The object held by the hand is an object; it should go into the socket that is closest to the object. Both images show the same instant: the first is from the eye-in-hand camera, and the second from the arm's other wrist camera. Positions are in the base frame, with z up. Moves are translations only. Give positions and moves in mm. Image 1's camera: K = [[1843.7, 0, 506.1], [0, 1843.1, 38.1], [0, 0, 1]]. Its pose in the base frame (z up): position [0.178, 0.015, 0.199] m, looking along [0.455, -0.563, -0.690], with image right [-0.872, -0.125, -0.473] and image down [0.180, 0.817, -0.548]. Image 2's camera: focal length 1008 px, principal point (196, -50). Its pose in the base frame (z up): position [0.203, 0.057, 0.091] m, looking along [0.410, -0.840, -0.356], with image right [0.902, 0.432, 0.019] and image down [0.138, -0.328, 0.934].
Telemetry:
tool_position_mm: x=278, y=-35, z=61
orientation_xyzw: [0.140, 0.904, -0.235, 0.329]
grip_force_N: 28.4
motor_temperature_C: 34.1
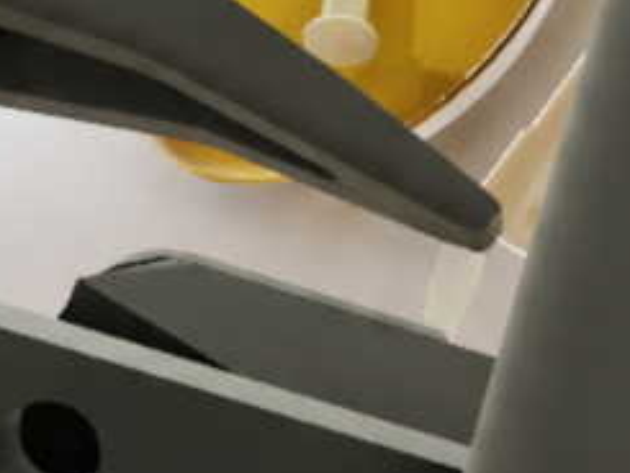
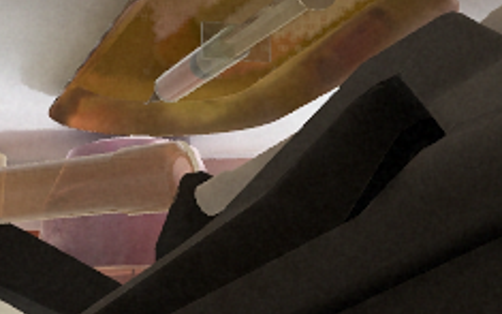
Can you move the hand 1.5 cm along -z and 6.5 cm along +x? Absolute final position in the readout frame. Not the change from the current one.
x=343, y=-35, z=46
